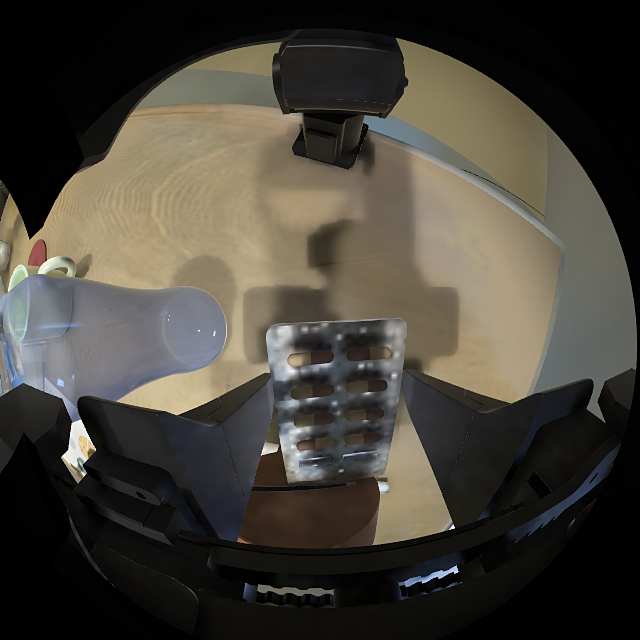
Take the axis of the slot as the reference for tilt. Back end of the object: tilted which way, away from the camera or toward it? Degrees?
Toward the camera, 15°
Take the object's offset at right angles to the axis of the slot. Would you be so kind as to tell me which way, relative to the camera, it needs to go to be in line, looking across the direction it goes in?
Toward the camera
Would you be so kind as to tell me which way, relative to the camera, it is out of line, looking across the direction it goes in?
Away from the camera
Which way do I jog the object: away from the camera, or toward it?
toward
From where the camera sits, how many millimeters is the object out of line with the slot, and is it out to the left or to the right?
24.8 mm, to the right
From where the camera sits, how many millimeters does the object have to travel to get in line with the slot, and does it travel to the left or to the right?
24.8 mm, to the left
